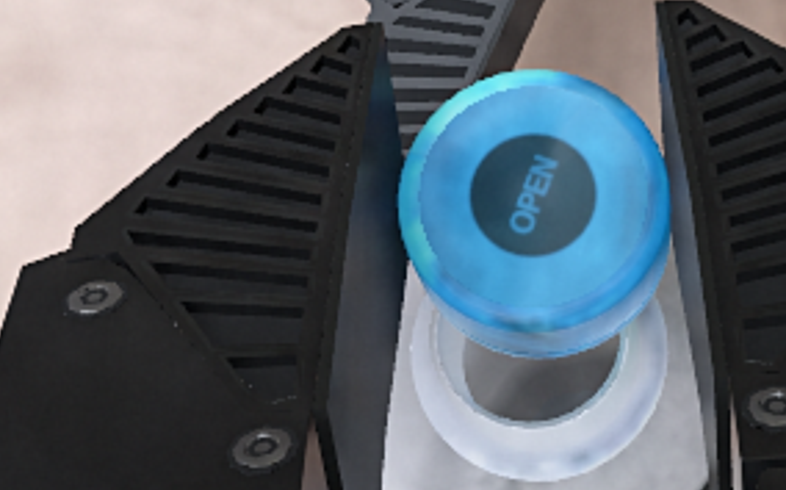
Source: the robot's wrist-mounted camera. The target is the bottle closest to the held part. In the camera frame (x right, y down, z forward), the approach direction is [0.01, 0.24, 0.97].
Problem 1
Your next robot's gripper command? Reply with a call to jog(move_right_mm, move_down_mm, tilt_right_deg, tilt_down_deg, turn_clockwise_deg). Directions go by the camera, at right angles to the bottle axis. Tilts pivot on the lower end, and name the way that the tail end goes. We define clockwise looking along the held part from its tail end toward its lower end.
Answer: jog(-1.4, 11.5, 0, 1, 0)

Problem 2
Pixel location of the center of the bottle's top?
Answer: (531, 332)

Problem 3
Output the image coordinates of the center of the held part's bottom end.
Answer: (541, 230)

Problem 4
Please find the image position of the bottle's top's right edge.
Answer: (635, 332)

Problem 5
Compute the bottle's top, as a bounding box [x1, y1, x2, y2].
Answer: [428, 231, 634, 436]

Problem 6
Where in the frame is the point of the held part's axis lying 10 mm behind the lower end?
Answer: (536, 210)

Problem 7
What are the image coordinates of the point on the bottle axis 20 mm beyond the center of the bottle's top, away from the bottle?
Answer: (519, 305)

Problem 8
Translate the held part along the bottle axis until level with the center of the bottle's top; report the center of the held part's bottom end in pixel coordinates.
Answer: (544, 239)
